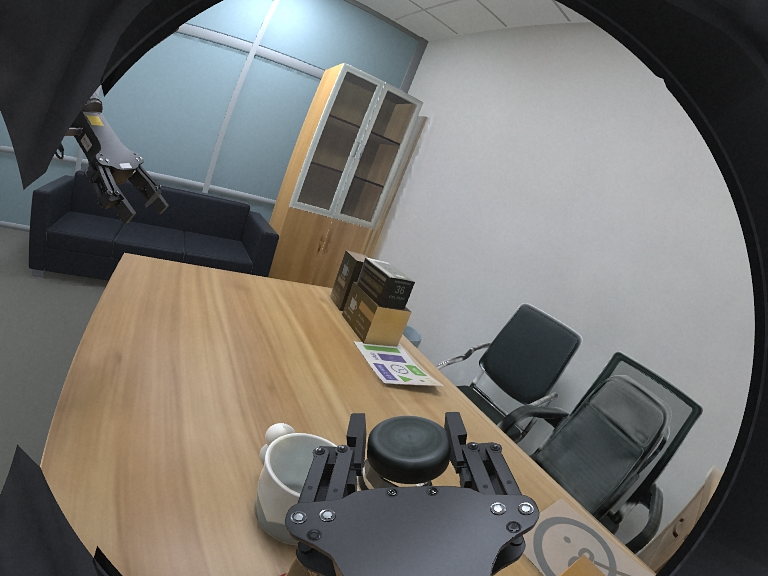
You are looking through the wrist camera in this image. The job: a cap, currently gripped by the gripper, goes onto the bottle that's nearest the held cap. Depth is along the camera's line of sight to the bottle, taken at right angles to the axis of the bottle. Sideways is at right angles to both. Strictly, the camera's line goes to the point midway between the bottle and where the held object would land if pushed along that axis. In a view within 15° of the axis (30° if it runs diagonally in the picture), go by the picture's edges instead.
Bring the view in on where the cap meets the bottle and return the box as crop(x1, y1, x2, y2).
crop(340, 390, 470, 520)
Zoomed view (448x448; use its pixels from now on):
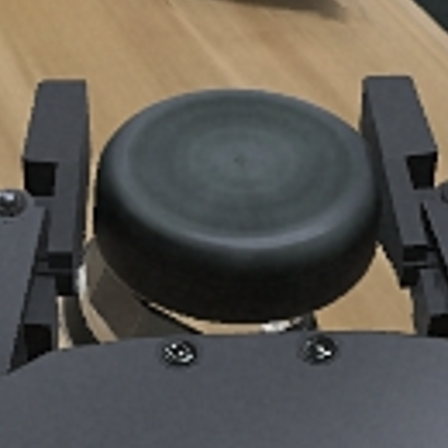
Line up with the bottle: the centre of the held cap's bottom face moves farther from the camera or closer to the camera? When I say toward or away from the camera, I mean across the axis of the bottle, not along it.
farther
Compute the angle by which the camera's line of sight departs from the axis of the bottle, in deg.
50 deg
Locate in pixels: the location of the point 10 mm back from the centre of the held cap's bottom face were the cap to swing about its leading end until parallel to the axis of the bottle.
(262, 179)
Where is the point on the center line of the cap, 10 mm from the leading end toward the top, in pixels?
(240, 175)
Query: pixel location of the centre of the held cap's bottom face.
(236, 227)
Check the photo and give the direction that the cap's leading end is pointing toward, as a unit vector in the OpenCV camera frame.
[-0.03, 0.97, 0.25]
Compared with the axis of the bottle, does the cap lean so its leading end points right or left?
right
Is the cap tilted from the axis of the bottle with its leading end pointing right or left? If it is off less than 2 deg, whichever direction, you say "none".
right
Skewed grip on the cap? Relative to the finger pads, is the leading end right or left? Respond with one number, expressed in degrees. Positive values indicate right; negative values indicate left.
-1
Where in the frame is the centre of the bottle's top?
(214, 257)
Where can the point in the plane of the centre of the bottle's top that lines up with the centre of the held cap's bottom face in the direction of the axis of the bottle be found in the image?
(213, 265)
